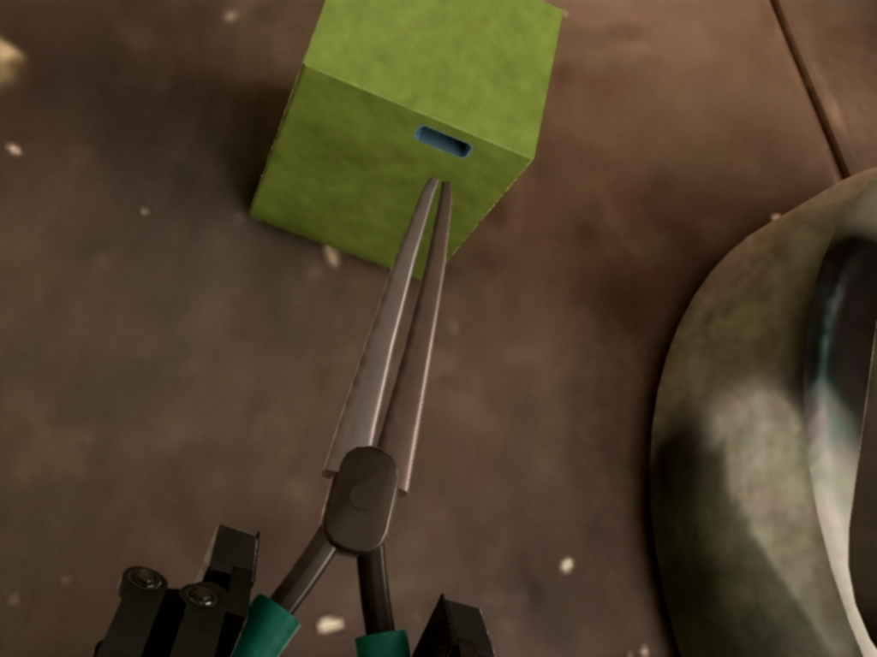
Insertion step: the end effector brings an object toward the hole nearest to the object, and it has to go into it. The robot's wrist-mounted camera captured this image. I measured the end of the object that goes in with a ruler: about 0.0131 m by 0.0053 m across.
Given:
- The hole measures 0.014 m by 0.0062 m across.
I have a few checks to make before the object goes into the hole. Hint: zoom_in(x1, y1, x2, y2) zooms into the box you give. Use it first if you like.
zoom_in(310, 60, 590, 340)
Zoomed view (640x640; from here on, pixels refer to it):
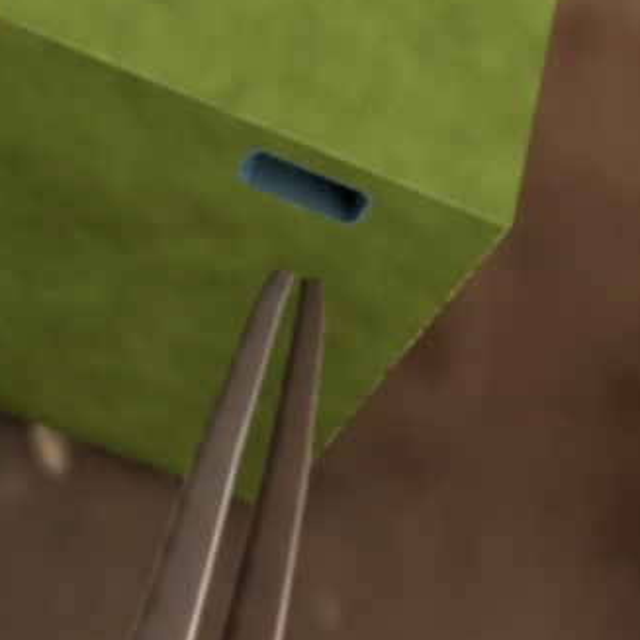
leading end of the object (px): (297,277)
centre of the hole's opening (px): (304,188)
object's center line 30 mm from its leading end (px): (241,507)
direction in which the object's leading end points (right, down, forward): [0.20, -0.89, 0.42]

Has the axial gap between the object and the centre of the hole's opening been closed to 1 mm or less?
no
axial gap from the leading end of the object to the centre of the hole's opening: 6.3 mm
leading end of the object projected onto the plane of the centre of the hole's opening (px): (308,232)
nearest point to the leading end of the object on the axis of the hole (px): (292,233)

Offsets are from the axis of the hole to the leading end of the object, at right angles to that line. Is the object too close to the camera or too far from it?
Too far

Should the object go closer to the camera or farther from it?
Closer

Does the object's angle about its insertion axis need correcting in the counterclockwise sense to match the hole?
No.

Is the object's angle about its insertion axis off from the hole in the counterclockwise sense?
Yes.

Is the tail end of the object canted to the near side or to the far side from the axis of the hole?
far side

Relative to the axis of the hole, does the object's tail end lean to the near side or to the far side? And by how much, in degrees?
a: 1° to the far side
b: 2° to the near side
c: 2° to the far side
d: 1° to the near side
c

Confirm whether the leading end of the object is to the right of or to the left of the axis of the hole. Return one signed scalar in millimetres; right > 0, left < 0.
+1.7

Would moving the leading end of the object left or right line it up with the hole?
left
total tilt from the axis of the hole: 2°
